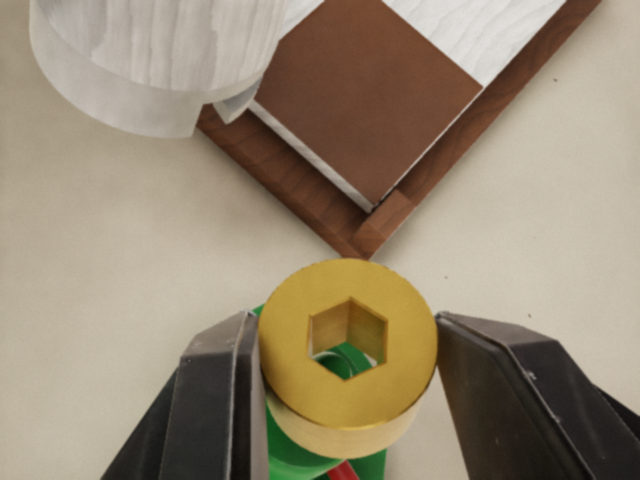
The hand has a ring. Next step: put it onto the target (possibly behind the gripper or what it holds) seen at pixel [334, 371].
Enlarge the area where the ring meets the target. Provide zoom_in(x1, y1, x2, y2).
zoom_in(220, 250, 450, 480)
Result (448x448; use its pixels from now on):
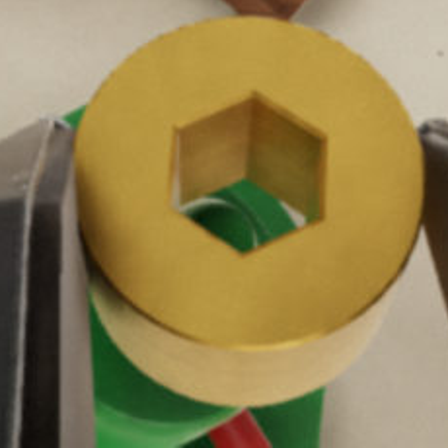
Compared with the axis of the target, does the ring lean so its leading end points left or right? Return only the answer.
Right
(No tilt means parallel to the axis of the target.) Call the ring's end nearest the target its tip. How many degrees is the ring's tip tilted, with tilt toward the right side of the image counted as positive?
18°
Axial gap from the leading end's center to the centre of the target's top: 5 mm
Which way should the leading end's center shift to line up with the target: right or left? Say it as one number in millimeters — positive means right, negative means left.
0
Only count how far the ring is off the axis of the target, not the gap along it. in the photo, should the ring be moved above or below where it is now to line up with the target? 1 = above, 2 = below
1
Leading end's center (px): (240, 248)
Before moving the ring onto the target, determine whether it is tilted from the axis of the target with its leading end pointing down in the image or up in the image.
Down
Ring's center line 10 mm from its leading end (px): (244, 205)
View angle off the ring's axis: 19°
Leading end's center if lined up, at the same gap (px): (243, 217)
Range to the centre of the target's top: 11.9 cm
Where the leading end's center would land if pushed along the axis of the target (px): (218, 266)
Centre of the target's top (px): (222, 236)
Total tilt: 19°
